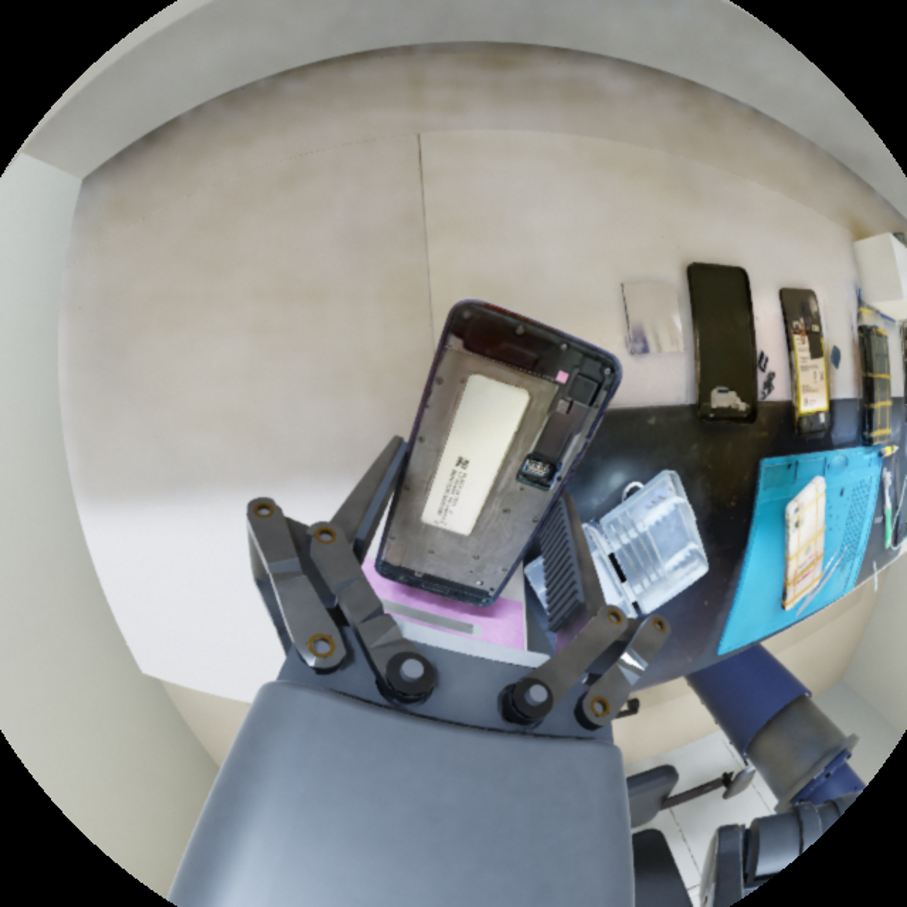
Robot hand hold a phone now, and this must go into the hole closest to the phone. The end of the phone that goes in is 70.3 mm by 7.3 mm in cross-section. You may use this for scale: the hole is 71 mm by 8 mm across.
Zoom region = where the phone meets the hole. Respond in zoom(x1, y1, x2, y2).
zoom(220, 290, 730, 800)
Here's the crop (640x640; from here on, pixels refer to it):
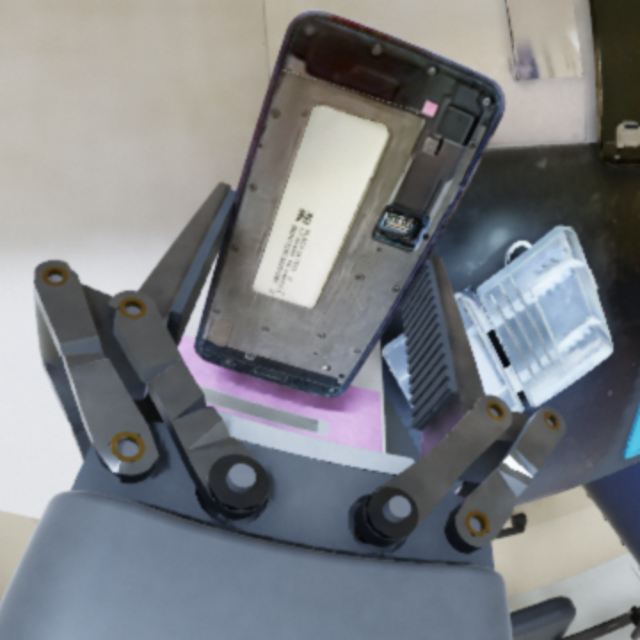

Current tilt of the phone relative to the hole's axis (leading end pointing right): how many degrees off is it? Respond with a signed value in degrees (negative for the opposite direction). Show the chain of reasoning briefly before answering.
Leading end at (266, 376)
50 mm back along its center line: (302, 298)
If it were straight, that would be at (303, 297)
The difference has a component of 1.0 px left
At about 2.6 px/mm, that's 1.0 / 2.6 = 0.4 mm
Its back end leans asin(0.4 / 50) = 0° that way
=> 0

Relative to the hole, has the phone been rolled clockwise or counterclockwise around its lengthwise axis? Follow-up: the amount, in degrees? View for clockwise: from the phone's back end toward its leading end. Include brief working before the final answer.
Across its leading end, its midline runs from (201, 354) to (331, 394)
Matched to the hole, that would run from (200, 355) to (331, 393)
So it's rolled about 1° clockwise
=> 1 degree clockwise

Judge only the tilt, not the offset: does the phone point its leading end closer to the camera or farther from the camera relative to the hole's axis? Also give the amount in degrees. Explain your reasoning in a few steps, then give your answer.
Leading end at (266, 376)
50 mm back along its center line: (302, 298)
If it were straight, that would be at (303, 297)
The difference has a component of 1.1 px closer to the camera
At about 1.6 px/mm, that's 1.1 / 1.6 = 0.7 mm
Its back end leans asin(0.7 / 50) = 1° that way, so its leading end points farther from the camera
=> 1 degree farther

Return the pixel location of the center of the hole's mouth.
(249, 408)

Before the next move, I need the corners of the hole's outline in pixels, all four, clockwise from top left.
(181, 379), (318, 420), (317, 432), (177, 391)

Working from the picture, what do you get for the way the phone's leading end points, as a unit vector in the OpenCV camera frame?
[-0.31, 0.83, 0.47]

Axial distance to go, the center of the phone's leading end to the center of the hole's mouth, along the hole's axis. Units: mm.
25.4 mm

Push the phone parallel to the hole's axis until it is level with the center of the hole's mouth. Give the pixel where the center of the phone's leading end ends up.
(252, 406)

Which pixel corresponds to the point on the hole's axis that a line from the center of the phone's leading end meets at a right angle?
(263, 377)
